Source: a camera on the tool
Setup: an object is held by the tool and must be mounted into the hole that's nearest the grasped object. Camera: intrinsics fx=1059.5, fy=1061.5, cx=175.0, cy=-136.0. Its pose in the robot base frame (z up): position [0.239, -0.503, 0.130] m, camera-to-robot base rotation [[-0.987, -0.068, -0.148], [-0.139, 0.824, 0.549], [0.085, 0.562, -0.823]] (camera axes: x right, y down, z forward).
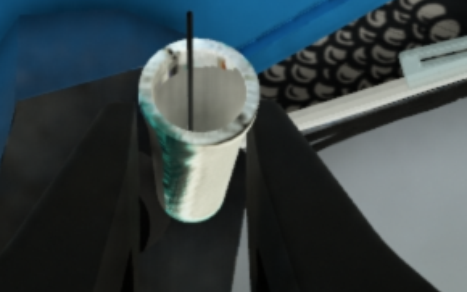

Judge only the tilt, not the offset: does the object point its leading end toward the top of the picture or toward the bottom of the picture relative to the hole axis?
down
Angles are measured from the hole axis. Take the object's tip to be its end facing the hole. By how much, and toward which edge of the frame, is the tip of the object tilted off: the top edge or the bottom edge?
16° toward the bottom edge
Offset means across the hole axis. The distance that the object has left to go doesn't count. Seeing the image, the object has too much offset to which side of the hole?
The right
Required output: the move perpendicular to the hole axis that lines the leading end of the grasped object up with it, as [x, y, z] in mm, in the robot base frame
[7.0, -0.1, -0.2]
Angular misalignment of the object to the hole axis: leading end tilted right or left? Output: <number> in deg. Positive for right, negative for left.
8
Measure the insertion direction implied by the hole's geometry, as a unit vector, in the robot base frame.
[0.00, 0.88, -0.48]
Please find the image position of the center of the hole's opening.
(120, 200)
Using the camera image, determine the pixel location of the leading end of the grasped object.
(190, 192)
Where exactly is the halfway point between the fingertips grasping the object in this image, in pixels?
(192, 145)
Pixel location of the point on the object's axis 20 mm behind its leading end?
(197, 97)
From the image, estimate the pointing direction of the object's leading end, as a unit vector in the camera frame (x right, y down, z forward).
[-0.02, 0.69, 0.72]
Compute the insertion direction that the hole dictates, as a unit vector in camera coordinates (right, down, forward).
[-0.16, 0.45, 0.88]
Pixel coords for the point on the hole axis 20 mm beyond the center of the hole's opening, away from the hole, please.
(144, 165)
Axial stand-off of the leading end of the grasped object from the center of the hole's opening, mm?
Can't tell exactly from nearly end-on: roughly 3 to 17 mm. A look from the side would settle it.
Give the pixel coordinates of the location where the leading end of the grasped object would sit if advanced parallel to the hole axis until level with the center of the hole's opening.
(180, 203)
